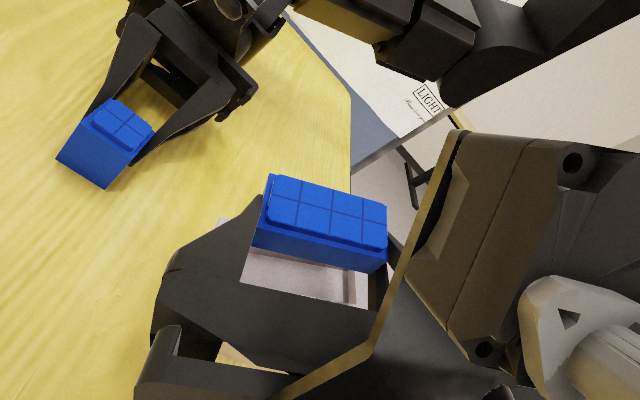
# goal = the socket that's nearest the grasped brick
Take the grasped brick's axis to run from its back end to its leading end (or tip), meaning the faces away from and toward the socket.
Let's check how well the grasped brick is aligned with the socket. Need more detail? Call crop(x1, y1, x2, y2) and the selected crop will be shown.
crop(190, 170, 420, 400)
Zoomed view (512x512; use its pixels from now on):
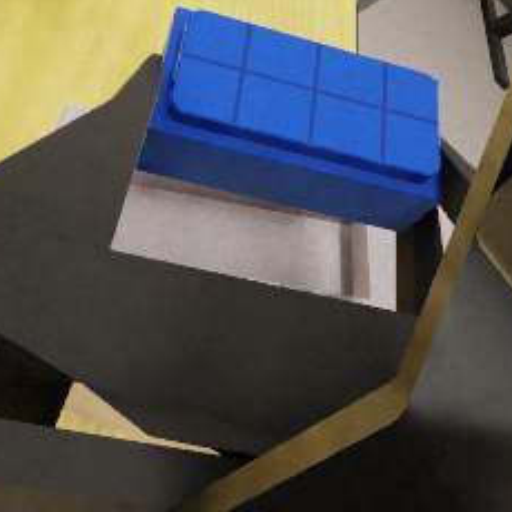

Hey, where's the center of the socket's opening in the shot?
(247, 221)

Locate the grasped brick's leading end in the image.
(280, 141)

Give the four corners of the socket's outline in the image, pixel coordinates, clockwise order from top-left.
(135, 150), (364, 194), (371, 300), (106, 253)

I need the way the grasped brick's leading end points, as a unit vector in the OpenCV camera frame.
[-0.32, 0.53, 0.78]

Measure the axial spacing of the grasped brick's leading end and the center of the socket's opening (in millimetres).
37.6 mm

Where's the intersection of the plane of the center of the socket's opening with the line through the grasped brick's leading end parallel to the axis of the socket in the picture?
(248, 240)

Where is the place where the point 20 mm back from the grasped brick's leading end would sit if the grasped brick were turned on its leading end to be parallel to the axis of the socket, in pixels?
(300, 78)

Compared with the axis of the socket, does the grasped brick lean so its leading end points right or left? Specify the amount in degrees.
Left, 9°

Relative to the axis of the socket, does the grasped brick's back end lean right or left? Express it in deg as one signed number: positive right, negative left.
9

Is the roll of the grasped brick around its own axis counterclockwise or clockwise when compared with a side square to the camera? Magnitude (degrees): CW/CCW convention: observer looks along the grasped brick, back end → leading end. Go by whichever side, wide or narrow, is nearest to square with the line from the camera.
Counterclockwise, 23°

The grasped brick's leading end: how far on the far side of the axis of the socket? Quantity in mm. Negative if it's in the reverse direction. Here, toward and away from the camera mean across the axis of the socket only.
-6.3

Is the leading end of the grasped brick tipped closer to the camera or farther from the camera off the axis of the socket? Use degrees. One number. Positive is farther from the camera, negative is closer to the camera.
15

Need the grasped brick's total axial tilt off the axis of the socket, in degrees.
17°
